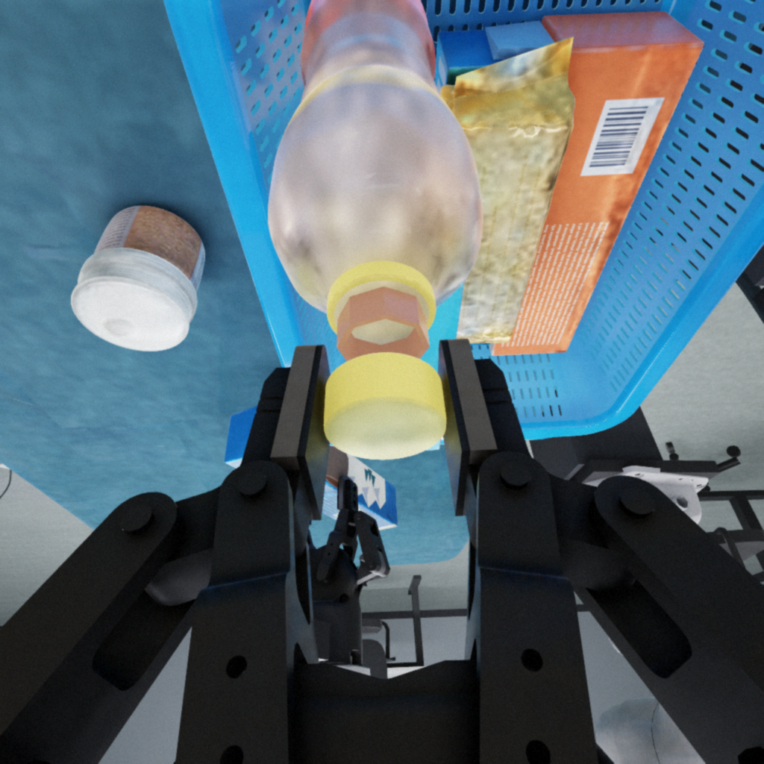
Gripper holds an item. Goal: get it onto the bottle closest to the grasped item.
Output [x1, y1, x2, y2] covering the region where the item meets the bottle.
[260, 260, 460, 460]
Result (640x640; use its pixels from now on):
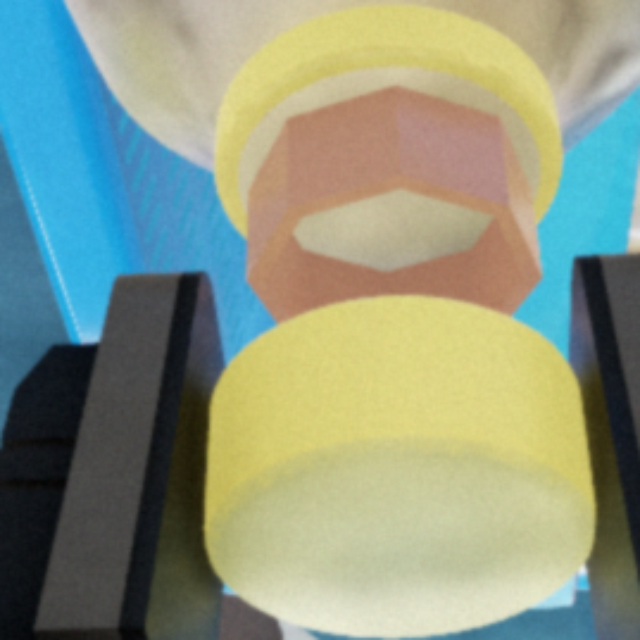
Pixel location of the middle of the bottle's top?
(394, 279)
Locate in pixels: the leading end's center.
(395, 405)
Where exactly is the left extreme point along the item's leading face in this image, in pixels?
(211, 414)
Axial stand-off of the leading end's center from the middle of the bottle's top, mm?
10 mm
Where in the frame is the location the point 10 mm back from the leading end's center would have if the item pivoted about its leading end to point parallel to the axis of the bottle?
(400, 512)
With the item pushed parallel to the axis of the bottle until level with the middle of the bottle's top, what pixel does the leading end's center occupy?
(390, 307)
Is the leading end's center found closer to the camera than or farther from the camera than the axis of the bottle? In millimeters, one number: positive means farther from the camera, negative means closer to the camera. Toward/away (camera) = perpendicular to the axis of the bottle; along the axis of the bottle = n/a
4
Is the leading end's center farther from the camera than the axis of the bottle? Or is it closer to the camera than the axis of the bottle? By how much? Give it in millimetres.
farther, 4 mm
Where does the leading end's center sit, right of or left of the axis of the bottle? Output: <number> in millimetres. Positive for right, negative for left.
0
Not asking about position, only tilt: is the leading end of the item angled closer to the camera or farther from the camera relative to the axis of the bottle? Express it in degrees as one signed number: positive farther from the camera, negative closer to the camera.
0
